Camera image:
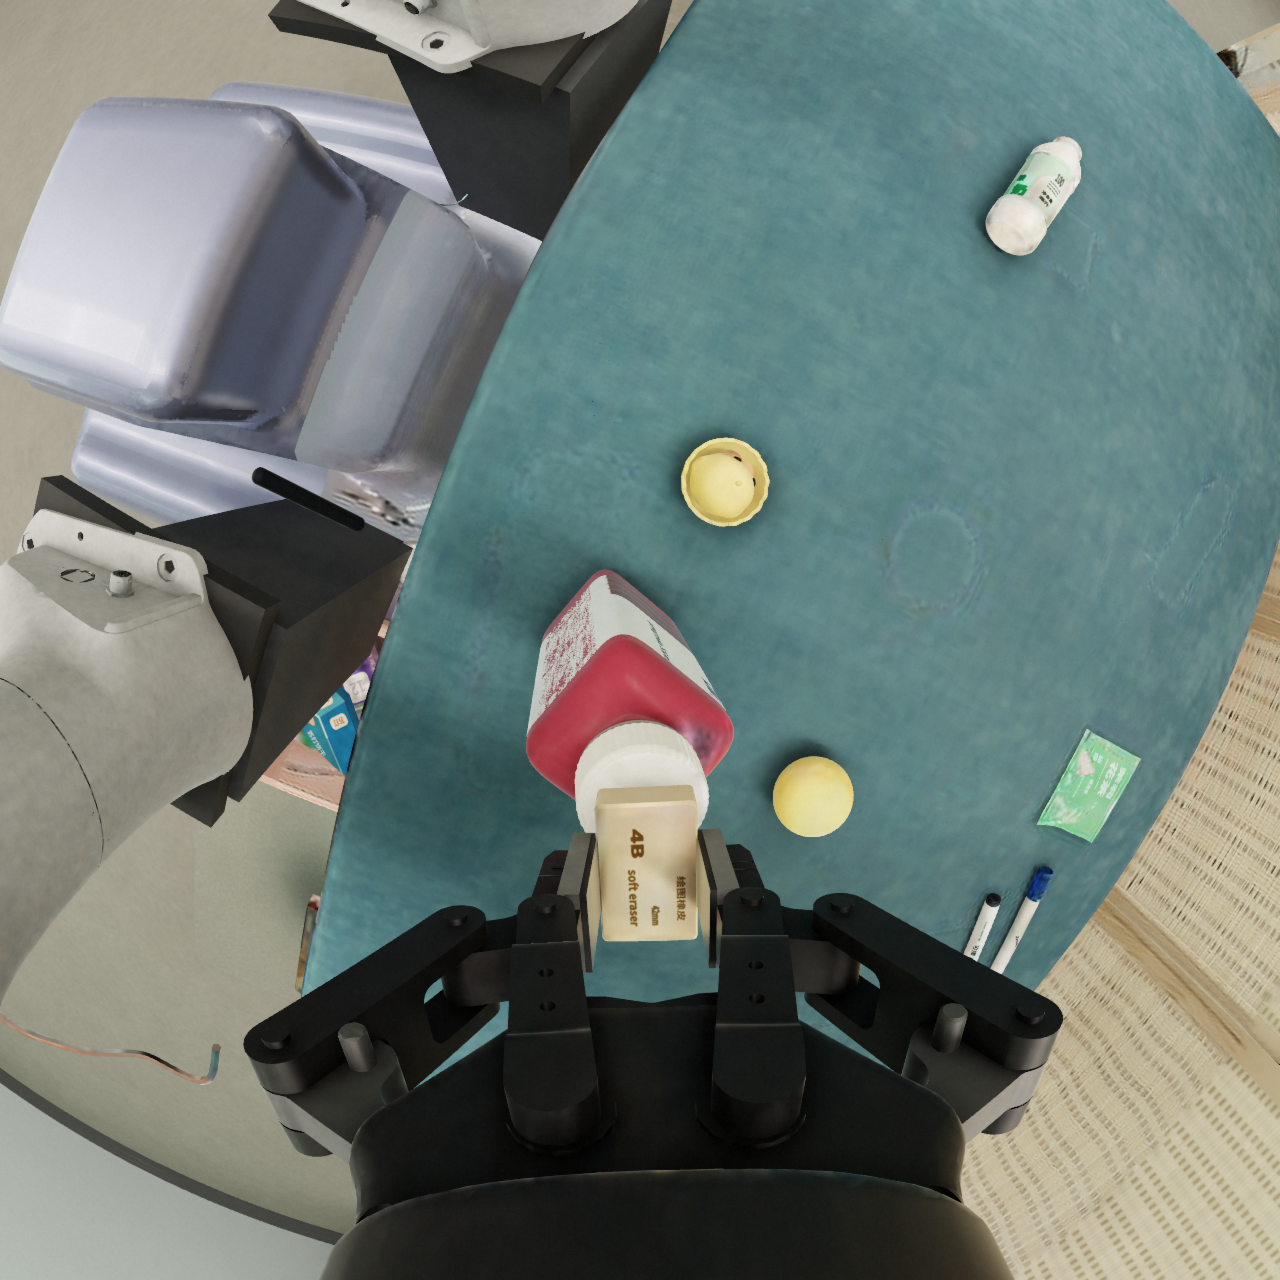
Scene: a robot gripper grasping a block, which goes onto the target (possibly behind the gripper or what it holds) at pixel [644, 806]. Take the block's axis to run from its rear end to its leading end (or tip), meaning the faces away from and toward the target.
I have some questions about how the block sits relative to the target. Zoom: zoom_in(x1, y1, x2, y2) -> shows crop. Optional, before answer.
zoom_in(470, 720, 770, 1020)
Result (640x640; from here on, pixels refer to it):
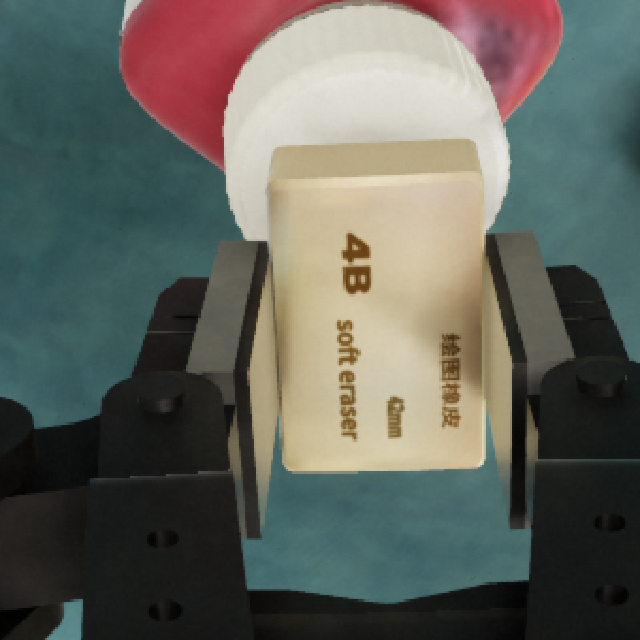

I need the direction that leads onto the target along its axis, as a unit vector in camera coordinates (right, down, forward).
[-0.10, -0.29, 0.95]

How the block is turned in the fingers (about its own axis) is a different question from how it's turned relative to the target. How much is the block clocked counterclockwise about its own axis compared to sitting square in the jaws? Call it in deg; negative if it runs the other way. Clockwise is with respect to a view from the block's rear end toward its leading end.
0

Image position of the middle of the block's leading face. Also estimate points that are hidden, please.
(378, 291)

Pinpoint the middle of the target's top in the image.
(371, 184)

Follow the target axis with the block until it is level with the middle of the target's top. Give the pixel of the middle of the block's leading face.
(369, 245)

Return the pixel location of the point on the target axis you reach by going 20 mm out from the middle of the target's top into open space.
(388, 267)

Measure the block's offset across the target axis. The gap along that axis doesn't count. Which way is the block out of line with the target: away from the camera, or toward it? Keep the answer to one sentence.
It is out of line away from the camera.

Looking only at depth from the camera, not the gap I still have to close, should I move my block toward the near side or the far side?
Toward the near side.

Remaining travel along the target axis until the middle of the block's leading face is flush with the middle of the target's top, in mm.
11.0 mm

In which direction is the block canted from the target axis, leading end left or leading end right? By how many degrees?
Right, 4°

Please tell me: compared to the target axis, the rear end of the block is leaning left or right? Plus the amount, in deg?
Left, 4°

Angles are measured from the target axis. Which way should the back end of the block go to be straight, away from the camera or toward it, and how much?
Away from the camera, 11 degrees.

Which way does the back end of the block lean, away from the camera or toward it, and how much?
Toward the camera, 11 degrees.

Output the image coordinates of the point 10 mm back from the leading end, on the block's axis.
(379, 325)

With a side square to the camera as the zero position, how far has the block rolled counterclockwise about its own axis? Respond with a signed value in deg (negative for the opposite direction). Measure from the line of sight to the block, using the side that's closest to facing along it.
+1

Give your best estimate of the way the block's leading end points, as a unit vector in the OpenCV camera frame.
[0.00, -0.12, 0.99]

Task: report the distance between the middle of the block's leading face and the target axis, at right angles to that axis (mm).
10.3 mm
